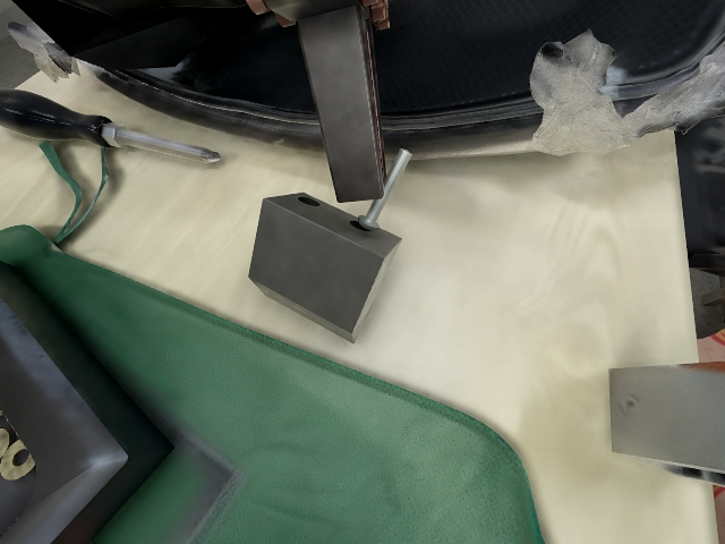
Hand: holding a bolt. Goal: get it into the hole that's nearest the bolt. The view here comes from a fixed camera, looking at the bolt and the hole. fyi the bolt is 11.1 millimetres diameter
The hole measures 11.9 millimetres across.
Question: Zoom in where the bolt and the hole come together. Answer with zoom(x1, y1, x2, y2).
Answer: zoom(290, 90, 450, 250)
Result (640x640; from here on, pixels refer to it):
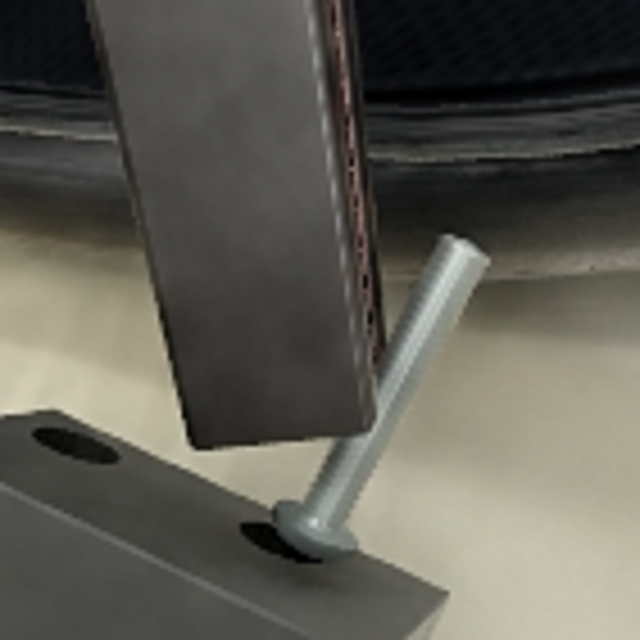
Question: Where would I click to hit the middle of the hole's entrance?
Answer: (283, 542)
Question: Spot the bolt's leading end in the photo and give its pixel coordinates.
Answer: (305, 548)
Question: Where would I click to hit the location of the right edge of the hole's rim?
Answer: (327, 558)
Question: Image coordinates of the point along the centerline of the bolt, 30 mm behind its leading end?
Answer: (430, 313)
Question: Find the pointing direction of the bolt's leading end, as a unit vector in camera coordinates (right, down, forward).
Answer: [-0.45, 0.78, 0.43]
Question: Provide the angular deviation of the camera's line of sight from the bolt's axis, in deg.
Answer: 73°
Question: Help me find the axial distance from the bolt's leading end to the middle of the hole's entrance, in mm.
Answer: 3.0 mm
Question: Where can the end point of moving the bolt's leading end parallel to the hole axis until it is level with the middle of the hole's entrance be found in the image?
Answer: (296, 570)
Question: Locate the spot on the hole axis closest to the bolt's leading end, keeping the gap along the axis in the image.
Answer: (291, 520)
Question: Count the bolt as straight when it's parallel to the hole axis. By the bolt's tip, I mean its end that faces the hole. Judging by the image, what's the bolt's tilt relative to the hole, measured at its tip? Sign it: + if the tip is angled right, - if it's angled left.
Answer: -7°
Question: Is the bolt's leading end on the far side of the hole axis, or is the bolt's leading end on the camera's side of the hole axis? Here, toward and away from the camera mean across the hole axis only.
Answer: Camera's side
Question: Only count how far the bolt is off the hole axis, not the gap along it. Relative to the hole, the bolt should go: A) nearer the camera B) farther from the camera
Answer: B
